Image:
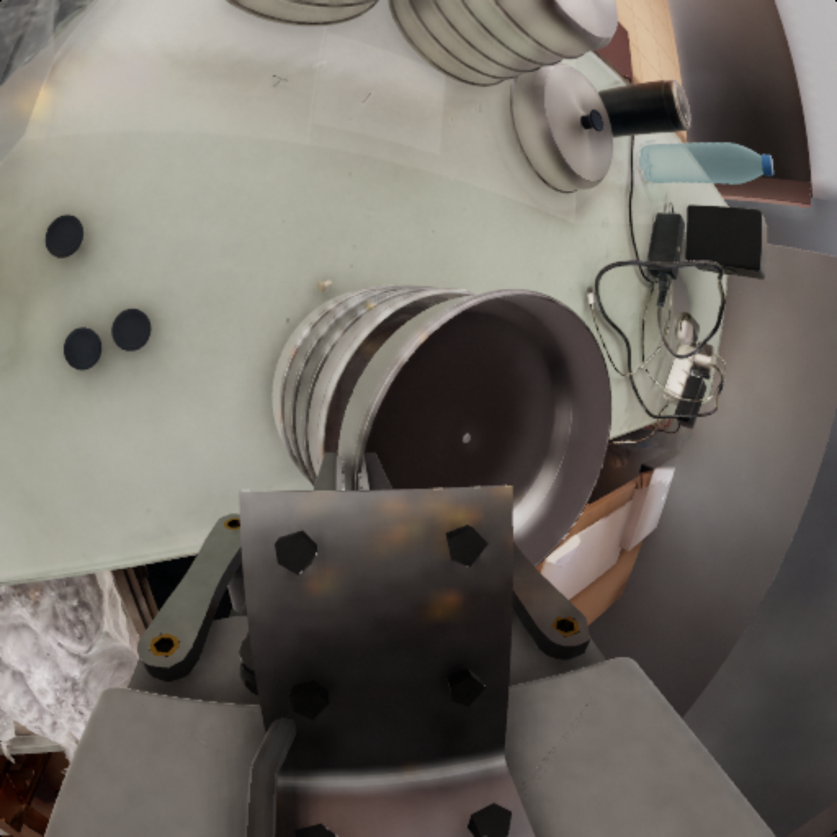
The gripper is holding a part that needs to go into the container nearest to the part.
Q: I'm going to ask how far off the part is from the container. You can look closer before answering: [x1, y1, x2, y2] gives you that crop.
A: [230, 210, 640, 620]
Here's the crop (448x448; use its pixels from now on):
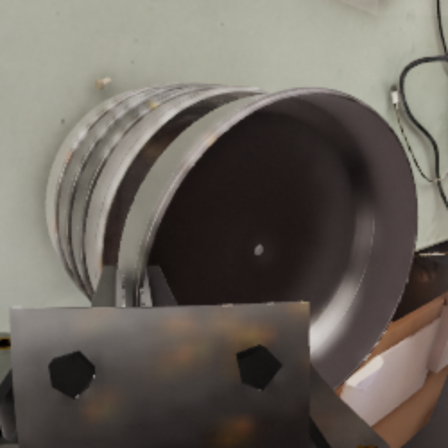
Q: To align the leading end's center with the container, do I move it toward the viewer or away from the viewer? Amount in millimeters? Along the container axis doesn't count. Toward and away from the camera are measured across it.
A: away, 2.0 mm
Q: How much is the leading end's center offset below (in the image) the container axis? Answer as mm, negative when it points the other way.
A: 0.9
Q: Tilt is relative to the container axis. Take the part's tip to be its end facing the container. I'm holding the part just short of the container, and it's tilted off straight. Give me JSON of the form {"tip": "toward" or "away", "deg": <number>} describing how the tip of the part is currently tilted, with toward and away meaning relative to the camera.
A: {"tip": "away", "deg": 7}
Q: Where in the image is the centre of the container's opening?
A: (236, 237)
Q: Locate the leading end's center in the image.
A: (257, 249)
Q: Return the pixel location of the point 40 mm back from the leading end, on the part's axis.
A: (311, 276)
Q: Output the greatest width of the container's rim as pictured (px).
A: 283 px
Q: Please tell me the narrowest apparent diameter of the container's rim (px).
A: 212 px
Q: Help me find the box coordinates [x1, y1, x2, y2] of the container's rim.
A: [102, 91, 328, 364]
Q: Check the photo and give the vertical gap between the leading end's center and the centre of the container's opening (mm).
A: 18.4 mm
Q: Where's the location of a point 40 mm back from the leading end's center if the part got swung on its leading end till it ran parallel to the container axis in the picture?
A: (318, 277)
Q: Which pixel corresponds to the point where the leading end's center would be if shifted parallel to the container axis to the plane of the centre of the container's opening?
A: (233, 238)
